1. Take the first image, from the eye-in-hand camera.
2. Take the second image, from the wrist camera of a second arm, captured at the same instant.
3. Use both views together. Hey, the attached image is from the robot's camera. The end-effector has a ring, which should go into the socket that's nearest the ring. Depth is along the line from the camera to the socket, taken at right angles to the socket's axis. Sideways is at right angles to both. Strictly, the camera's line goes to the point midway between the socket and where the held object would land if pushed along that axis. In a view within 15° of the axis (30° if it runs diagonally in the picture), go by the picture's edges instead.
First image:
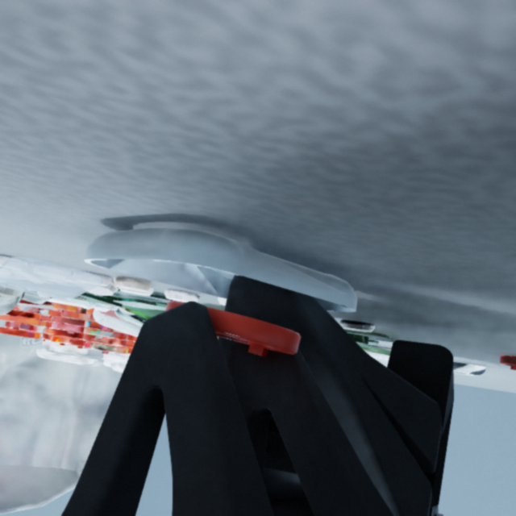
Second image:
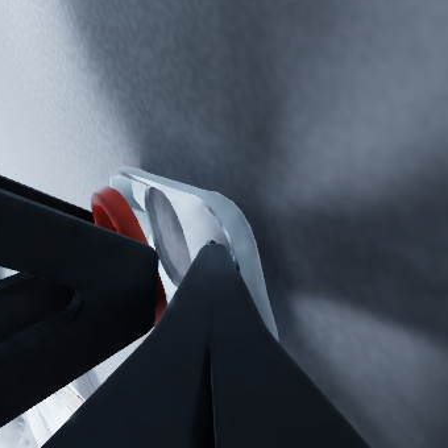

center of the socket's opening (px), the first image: x=227, y=285
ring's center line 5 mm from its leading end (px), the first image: x=226, y=342
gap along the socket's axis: 6.4 mm
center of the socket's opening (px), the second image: x=175, y=263
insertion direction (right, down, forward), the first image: [0.16, -0.97, 0.16]
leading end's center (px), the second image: x=137, y=251
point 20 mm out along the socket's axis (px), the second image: x=84, y=309
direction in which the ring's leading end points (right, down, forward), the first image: [0.26, -0.95, 0.16]
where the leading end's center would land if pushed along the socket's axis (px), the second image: x=164, y=238
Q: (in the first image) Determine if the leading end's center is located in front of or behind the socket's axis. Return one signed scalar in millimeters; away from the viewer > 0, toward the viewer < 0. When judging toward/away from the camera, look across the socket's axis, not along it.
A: -5.1
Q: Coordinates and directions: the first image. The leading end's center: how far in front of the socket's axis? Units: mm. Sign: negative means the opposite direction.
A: 5.1
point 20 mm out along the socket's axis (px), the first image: x=211, y=385
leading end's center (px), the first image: x=233, y=317
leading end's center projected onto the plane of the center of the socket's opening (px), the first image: x=238, y=284
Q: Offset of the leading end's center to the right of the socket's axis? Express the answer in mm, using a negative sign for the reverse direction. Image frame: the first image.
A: 2.0
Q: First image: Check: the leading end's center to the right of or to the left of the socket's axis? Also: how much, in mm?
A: right, 2.0 mm
